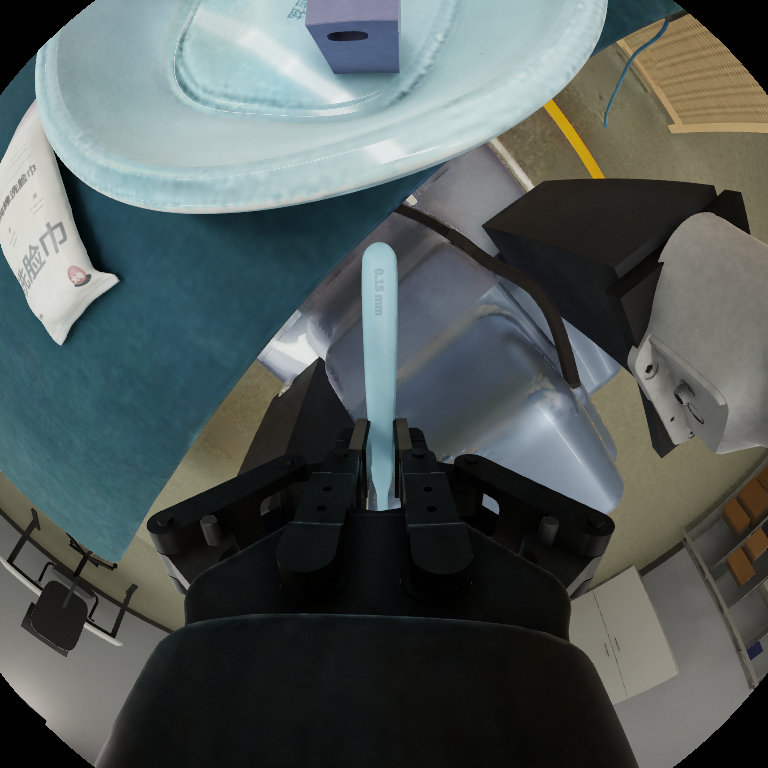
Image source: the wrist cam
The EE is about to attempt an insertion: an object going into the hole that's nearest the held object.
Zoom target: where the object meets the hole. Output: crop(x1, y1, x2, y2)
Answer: crop(170, 0, 610, 440)
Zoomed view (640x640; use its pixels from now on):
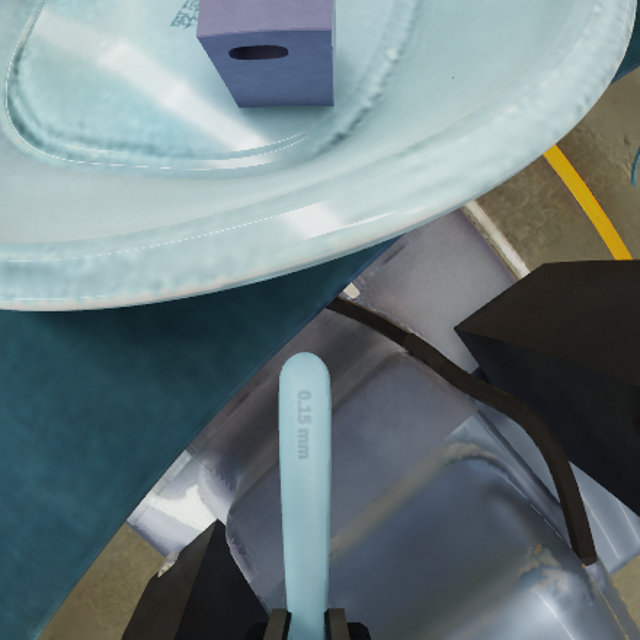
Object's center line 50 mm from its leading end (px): (302, 518)
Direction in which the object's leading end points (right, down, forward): [0.02, -0.96, -0.28]
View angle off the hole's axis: 61°

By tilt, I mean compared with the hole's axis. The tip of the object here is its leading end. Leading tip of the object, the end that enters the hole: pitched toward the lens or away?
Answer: Away

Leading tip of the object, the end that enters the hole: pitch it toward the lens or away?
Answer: Toward the lens
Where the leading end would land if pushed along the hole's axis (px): (315, 59)

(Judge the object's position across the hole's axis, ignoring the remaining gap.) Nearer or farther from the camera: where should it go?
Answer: nearer

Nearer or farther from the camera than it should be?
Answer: farther
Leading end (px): (304, 352)

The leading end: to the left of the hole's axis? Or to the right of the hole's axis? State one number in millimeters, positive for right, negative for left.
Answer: 16.1

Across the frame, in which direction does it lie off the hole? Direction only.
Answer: right
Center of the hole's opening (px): (258, 52)
